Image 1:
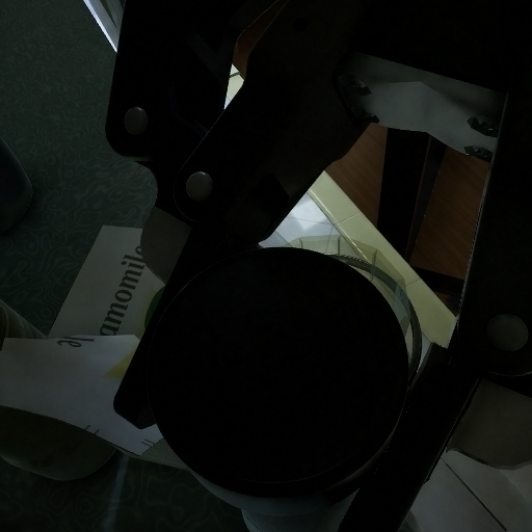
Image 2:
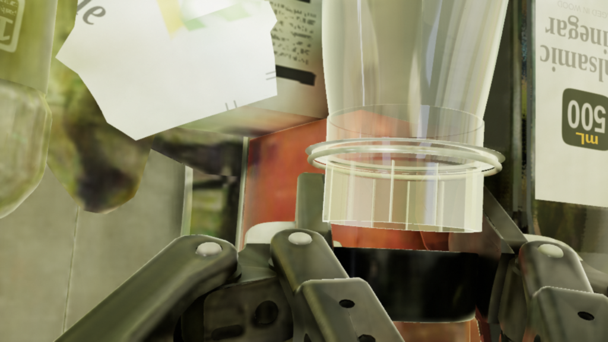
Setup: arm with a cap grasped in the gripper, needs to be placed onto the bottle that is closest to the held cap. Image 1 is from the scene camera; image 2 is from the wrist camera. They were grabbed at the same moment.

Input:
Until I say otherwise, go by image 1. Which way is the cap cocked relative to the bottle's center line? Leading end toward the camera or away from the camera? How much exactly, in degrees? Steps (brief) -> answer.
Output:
Leading end at (281, 387)
10 mm back along its center line: (276, 366)
If it were straight, that would be at (275, 366)
The difference has a component of 0.5 px toward the camera
At about 5.96 px/mm, that's 0.5 / 5.96 = 0.1 mm
Its rear end leans asin(0.1 / 10) = 1° that way, so its leading end points away from the camera
So: away, 1°
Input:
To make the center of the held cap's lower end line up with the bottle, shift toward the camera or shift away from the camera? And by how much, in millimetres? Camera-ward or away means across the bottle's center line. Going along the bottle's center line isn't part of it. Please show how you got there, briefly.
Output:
Image 1: leading end at (281, 387), bottle at (323, 300)
Image 2: leading end at (395, 249), bottle at (398, 226)
Let g be the gap along the axis, d the offset away from image 1's camera, and s the offset to the right in image 1
s ≈ -10.0 mm
In image 1 it looks -14.9 mm out along the axis: 0.48 g + 0.87 d + 0.09 s = -14.9
In image 2 it looks 5.8 mm out along the axis: 1.0 g - 0.04 d - 0.02 s = 5.8
Solving: g = 4.8 mm, d = -18.8 mm
So: away, 18.8 mm
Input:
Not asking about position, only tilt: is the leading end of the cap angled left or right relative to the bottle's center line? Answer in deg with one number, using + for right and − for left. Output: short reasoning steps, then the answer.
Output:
Leading end at (281, 387)
10 mm back along its center line: (276, 366)
If it were straight, that would be at (275, 366)
The difference has a component of 1.3 px right
At about 6.26 px/mm, that's 1.3 / 6.26 = 0.2 mm
Its rear end leans asin(0.2 / 10) = 1° that way, so its leading end points left
So: -1
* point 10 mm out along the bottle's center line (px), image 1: (321, 275)
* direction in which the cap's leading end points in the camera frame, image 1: [0.10, 0.54, 0.83]
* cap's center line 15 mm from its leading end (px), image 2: (393, 309)
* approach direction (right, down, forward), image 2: [0.07, -0.99, 0.13]
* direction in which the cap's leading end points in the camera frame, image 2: [0.05, -0.99, 0.13]
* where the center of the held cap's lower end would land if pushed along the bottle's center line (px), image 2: (396, 230)
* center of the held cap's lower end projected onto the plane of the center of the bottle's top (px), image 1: (283, 395)
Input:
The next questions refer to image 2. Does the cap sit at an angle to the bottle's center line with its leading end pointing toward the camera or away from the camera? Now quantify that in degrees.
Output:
0°
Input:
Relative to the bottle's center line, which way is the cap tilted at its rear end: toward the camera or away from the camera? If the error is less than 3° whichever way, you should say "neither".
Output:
neither
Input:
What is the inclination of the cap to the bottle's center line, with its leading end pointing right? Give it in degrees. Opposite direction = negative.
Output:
-1
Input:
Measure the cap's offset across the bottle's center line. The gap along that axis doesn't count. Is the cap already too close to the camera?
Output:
No
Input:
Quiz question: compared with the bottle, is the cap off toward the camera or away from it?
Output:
Away from it
